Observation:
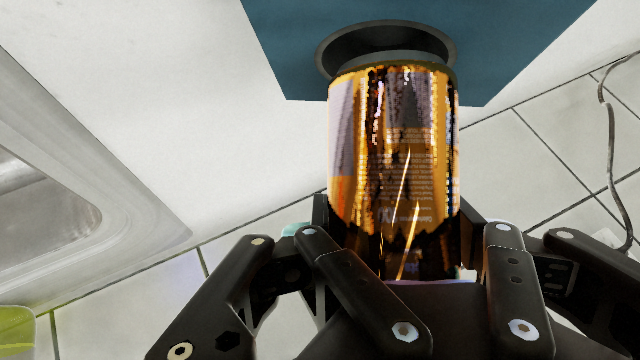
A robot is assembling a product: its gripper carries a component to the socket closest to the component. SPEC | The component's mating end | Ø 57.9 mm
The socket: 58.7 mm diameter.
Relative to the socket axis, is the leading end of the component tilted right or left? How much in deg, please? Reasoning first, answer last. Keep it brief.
Leading end at [389, 71]
50 mm back along its center line: [390, 179]
If it were straight, that would be at [384, 177]
The difference has a component of 6.4 px right
At about 2.29 px/mm, that's 6.4 / 2.29 = 2.8 mm
Its rear end leans asin(2.8 / 50) = 3° that way, so its leading end points left
Answer: 3° left
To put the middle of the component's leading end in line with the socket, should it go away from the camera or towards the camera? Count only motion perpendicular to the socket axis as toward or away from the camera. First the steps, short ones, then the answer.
Leading end at [389, 71], socket at [382, 63]
Gap along the axis ≈ 6.0 mm
Pushed straight in, it lands at [390, 59]
Its miss has a component of 4.4 px towards the camera
Scale that way ≈ 1.1 px/mm
Offset = 4.4 / 1.1 = 4.0 mm
Answer: away
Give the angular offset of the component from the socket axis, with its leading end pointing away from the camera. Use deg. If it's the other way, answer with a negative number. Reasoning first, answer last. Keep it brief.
If it were straight, the component would be seen about 62° from end-on
It's seen about 70° from end-on
Its rear end leans 70 - 62 = 8° away from the camera, so its leading end points towards the camera
Answer: -8
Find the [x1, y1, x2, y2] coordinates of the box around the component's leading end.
[336, 48, 446, 87]
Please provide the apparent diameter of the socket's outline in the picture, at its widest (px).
127
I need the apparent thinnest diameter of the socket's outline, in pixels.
64
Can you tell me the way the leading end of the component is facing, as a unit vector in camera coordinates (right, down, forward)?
[-0.01, -1.00, 0.03]
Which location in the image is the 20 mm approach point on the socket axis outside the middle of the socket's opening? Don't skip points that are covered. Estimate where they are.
[380, 103]
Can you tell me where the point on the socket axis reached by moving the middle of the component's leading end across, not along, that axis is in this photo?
[382, 75]
